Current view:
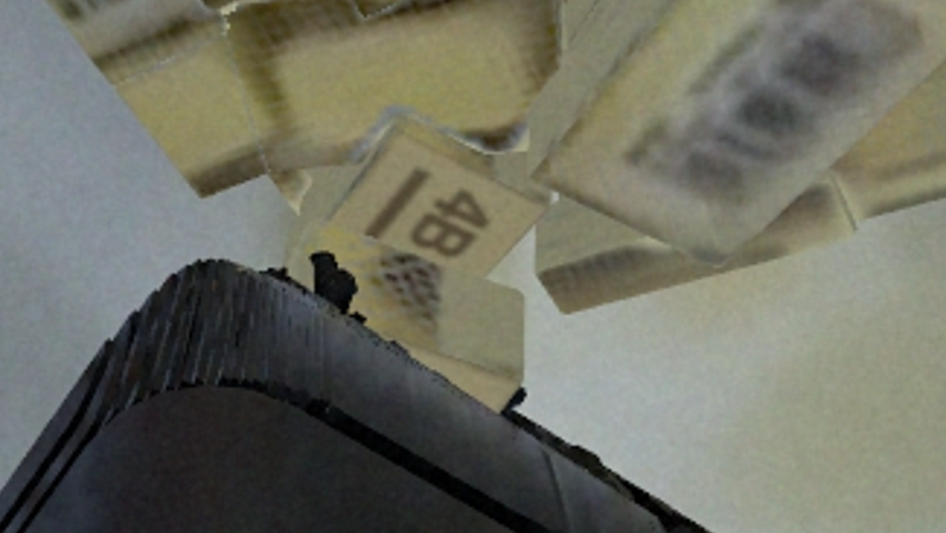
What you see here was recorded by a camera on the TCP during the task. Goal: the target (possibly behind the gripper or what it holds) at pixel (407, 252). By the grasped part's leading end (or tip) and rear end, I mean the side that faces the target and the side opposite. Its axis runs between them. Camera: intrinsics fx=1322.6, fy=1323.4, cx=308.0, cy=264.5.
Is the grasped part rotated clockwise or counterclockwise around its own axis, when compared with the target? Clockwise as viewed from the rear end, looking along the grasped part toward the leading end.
Counterclockwise

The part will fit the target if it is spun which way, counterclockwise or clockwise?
clockwise

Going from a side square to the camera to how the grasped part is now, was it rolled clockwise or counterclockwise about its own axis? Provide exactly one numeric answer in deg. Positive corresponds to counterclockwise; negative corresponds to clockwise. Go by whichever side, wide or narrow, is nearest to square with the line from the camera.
-16

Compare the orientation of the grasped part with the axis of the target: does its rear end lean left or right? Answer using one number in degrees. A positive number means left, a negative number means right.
-1
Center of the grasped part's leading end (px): (356, 357)
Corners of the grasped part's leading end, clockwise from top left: (311, 210), (530, 288), (393, 477), (206, 416)
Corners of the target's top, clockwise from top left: (397, 127), (557, 207), (415, 358), (272, 292)
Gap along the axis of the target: 16 mm
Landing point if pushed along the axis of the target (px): (372, 246)
